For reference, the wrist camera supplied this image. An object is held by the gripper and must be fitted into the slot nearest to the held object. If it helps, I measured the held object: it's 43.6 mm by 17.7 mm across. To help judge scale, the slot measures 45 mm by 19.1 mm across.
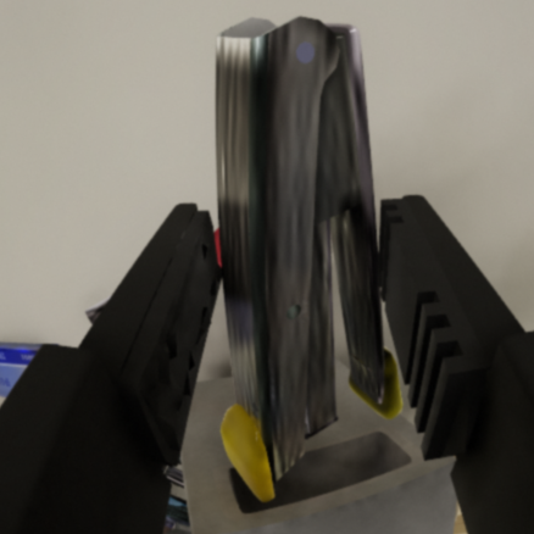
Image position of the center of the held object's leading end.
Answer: (317, 435)

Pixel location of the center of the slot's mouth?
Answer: (320, 470)

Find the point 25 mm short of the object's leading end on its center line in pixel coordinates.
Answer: (311, 375)

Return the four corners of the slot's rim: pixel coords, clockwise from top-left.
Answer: (226, 468), (381, 429), (417, 462), (240, 515)

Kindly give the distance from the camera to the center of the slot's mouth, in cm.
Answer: 11.3 cm

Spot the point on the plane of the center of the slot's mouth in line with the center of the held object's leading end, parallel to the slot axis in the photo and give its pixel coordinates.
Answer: (320, 464)

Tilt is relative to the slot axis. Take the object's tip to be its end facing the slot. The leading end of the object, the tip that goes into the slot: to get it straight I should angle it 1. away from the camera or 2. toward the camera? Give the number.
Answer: 2

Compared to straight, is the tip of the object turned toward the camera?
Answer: No

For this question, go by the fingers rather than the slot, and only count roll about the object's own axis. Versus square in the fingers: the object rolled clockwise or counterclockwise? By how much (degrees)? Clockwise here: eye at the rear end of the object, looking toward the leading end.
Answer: 33.5° counterclockwise

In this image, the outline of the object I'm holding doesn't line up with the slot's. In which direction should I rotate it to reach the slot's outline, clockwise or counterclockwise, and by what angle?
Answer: Clockwise, 14.1°.

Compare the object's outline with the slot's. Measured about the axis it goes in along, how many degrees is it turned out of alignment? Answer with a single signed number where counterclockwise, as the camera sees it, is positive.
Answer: +14.1 degrees

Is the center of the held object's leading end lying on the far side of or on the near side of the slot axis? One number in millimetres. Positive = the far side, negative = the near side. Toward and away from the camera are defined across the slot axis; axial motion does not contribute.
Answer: 2.5

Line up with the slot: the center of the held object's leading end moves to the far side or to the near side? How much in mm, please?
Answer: 2.5 mm to the near side

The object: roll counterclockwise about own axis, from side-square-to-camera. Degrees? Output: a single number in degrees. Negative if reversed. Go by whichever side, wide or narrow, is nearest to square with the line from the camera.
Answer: 31.6

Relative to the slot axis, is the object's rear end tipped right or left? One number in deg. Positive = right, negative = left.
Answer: 0.5

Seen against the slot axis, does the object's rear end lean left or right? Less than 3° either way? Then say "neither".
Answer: neither
